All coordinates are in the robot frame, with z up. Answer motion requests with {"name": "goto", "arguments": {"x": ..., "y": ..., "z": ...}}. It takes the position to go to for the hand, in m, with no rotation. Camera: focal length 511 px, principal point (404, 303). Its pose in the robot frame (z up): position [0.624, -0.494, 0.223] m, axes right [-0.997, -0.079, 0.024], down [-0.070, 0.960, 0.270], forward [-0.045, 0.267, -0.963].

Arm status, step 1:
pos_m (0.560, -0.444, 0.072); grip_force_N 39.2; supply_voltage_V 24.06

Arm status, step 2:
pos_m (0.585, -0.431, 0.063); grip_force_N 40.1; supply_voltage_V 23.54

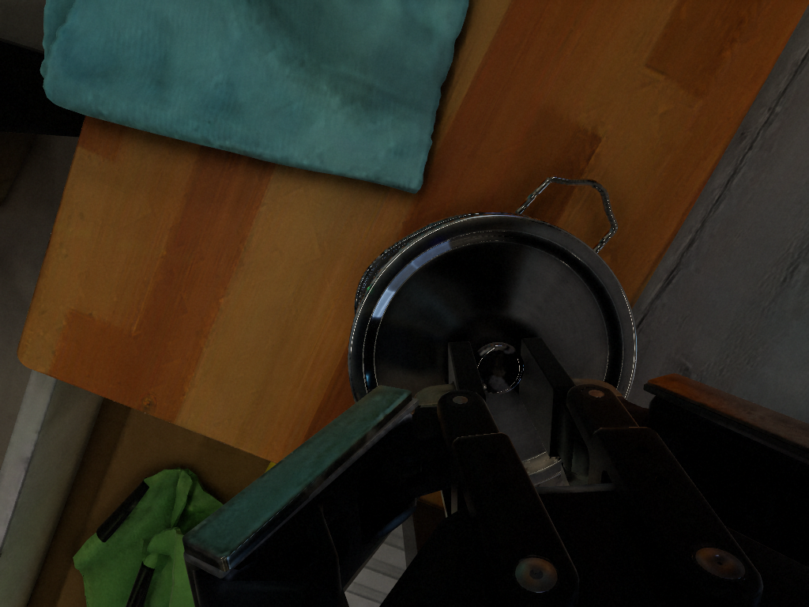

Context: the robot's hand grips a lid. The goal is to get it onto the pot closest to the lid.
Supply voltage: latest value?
23.54 V
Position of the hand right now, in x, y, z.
(0.585, -0.431, 0.063)
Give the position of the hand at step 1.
(0.560, -0.444, 0.072)
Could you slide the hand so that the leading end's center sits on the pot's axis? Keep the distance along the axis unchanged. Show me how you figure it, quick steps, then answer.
Now at (0.585, -0.431, 0.063)
Move by (-0.001, 0.000, 0.000)
x: 0.585 - 0.001 = 0.584
y: -0.431 + 0.000 = -0.431
z: 0.063 + 0.000 = 0.063
Final answer: {"name": "goto", "arguments": {"x": 0.584, "y": -0.431, "z": 0.063}}
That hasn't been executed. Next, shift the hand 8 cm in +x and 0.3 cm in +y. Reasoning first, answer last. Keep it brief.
Now at (0.585, -0.431, 0.063)
Move by (0.080, 0.003, 0.000)
x: 0.585 + 0.080 = 0.665
y: -0.431 + 0.003 = -0.428
z: 0.063 + 0.000 = 0.063
Final answer: {"name": "goto", "arguments": {"x": 0.665, "y": -0.428, "z": 0.063}}
